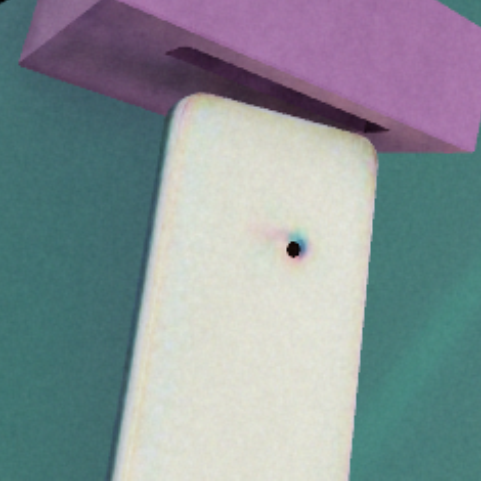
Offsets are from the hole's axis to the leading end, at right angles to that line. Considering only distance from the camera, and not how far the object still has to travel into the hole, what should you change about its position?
Move it closer to the camera
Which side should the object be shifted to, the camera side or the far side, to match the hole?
The camera side, 8 mm.
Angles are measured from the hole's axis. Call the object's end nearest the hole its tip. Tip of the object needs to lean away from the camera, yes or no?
No
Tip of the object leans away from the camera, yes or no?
Yes
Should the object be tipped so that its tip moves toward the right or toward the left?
Its tip should move toward the right.
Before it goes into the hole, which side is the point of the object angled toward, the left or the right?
It's angled toward the left.
